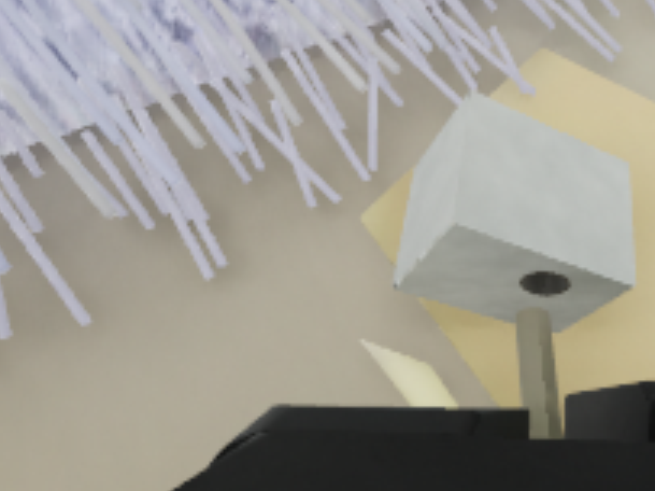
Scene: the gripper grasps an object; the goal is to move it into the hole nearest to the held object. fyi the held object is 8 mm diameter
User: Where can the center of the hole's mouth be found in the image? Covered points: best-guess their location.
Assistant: [544, 284]
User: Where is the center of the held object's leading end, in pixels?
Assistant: [532, 314]
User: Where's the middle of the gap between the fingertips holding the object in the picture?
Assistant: [546, 435]
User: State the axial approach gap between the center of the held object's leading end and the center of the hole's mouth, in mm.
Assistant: 10
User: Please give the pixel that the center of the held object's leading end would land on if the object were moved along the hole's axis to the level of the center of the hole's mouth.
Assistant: [533, 277]
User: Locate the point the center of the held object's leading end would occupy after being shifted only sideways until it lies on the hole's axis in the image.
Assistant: [543, 320]
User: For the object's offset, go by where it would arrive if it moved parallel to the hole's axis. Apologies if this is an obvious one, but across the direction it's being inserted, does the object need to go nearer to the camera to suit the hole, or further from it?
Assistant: further
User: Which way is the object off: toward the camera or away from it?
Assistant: Toward the camera, 3 mm.
